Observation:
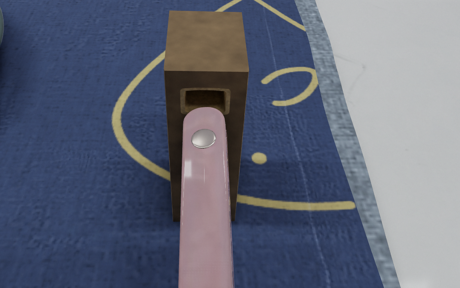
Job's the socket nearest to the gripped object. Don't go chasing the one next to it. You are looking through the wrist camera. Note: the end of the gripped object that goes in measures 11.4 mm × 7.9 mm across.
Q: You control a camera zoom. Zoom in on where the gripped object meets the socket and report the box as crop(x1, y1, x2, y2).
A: crop(110, 50, 300, 240)
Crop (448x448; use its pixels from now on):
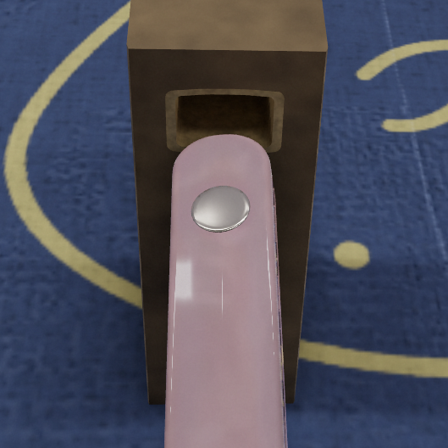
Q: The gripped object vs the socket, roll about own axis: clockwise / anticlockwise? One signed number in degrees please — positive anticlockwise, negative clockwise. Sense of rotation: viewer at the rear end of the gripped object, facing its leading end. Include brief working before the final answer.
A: Across its leading end, its midline runs from (190, 155) to (258, 149)
Matched to the socket, that would run from (189, 152) to (258, 152)
So it's rolled about 8° anticlockwise
So: 8
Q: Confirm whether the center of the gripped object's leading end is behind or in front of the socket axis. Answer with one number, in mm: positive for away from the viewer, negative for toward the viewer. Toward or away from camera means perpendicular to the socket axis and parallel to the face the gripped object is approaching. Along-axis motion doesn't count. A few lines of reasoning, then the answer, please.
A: Leading end at (224, 152), socket at (224, 122)
Gap along the axis ≈ 7.8 mm
Pushed straight in, it lands at (223, 111)
Its miss has a component of 10.7 px toward the viewer
Scale that way ≈ 6.27 px/mm
Offset = 10.7 / 6.27 = 1.7 mm
So: -1.7
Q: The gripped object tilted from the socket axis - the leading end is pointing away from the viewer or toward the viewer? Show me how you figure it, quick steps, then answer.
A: If it were straight, the gripped object would be seen about 41° from end-on
It's seen about 49° from end-on
Its rear end leans 49 - 41 = 8° away from the viewer, so its leading end points toward the viewer
So: Toward
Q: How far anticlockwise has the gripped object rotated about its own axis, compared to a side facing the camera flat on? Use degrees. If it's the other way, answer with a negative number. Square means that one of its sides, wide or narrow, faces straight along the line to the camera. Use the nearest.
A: 7
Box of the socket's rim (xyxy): [175, 93, 274, 149]
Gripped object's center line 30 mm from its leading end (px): (226, 372)
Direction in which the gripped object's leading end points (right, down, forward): [-0.04, -0.79, 0.61]
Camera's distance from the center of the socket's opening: 13.8 cm
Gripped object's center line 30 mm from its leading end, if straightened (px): (226, 349)
